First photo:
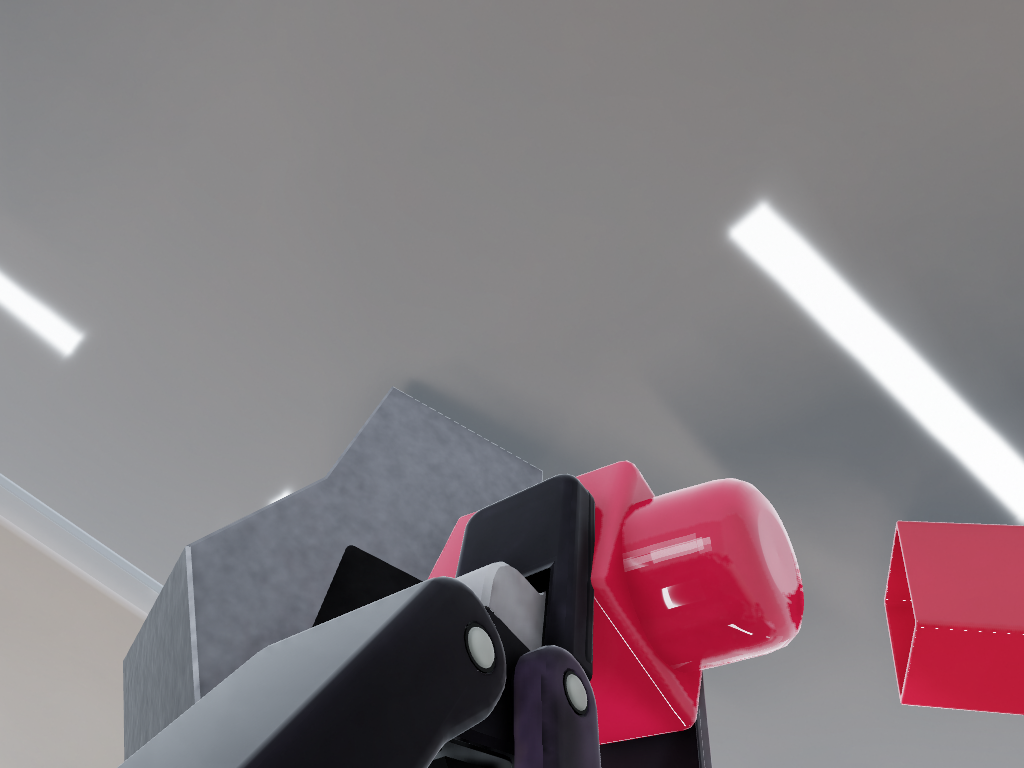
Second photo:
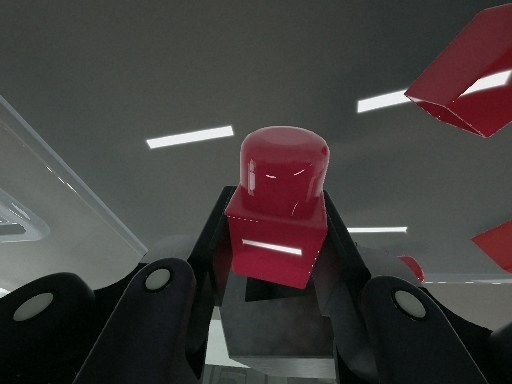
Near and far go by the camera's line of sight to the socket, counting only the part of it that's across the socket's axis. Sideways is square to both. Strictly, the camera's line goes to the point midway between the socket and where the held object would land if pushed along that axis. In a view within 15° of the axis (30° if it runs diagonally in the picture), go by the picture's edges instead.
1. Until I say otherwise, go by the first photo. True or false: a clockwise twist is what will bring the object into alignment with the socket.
False
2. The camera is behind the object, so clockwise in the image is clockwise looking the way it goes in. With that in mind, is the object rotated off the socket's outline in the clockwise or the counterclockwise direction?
It's rotated off in the clockwise direction.
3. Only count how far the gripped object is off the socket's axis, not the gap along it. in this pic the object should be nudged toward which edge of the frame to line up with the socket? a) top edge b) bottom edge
a
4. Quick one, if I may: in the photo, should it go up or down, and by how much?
Up, 8.5 mm
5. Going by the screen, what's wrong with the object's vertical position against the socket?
It's low
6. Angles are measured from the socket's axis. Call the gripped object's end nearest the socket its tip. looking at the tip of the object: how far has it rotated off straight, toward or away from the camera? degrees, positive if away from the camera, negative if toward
-10.5°
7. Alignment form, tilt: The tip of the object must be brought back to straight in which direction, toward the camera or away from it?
The tip must be brought back 10.5° away from the camera.
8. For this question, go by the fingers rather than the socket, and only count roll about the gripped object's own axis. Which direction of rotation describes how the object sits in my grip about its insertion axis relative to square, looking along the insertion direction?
Clockwise
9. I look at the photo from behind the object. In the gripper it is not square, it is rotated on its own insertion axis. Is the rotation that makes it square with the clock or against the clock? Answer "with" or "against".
against
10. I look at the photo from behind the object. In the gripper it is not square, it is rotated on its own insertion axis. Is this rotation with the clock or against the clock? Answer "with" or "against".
with
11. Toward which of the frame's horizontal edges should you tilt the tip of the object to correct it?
Toward the bottom edge
